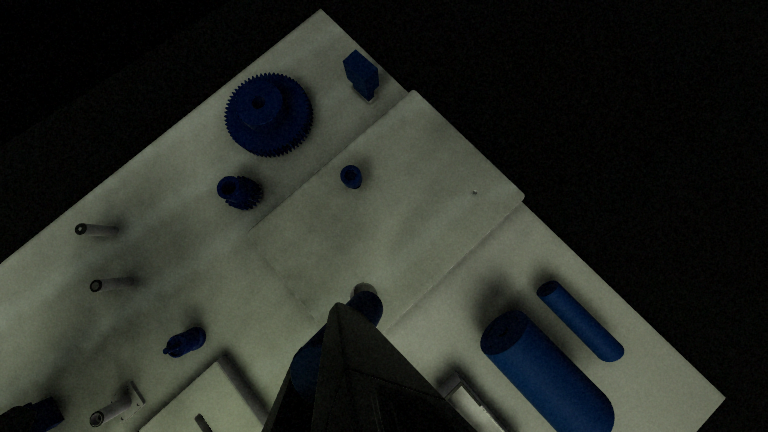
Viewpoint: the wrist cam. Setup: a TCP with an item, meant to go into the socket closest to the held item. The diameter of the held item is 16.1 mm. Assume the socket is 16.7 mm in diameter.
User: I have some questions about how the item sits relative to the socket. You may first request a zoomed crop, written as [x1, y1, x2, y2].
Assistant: [330, 250, 430, 350]
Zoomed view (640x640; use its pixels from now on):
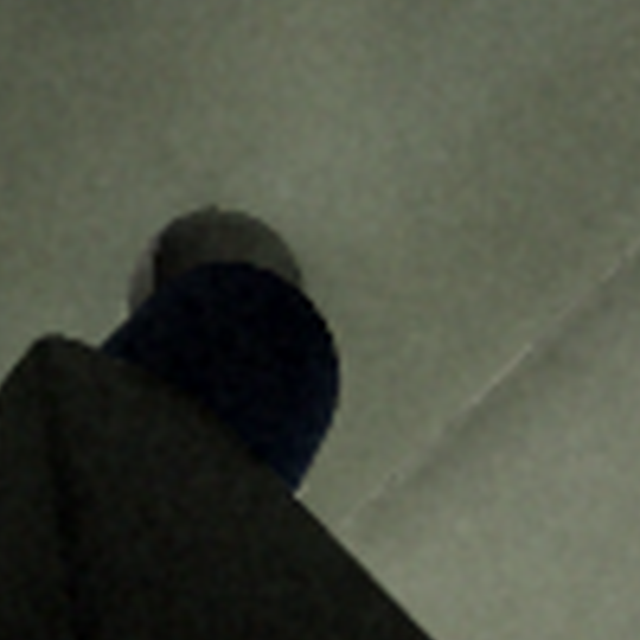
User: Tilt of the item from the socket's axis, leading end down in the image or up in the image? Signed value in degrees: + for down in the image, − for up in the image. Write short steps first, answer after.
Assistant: Leading end at [234, 369]
10 mm back along its center line: [193, 424]
If it were straight, that would be at [217, 404]
The difference has a component of 20.9 px down in the image
At about 15.72 px/mm, that's 20.9 / 15.72 = 1.3 mm
Its rear end leans asin(1.3 / 10) = 7° that way, so its leading end points up in the image
Answer: -7
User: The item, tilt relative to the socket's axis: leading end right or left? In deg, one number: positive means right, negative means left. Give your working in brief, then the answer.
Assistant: Leading end at [234, 369]
10 mm back along its center line: [193, 424]
If it were straight, that would be at [217, 404]
The difference has a component of 24.0 px left
At about 14.89 px/mm, that's 24.0 / 14.89 = 1.6 mm
Its rear end leans asin(1.6 / 10) = 9° that way, so its leading end points right
Answer: 9
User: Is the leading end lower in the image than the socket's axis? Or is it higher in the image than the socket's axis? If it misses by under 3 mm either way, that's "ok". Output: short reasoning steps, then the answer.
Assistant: Leading end at [234, 369], socket at [216, 298]
Gap along the axis ≈ 34.6 mm
Pushed straight in, it lands at [273, 284]
Its miss has a component of 14.7 px up in the image
Scale that way ≈ 10.82 px/mm
Offset = 14.7 / 10.82 = 1.4 mm
Answer: ok
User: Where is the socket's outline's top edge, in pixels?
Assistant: [217, 207]
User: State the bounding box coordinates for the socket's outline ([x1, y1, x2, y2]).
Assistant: [129, 208, 303, 389]
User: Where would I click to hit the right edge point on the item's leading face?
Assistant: [341, 376]
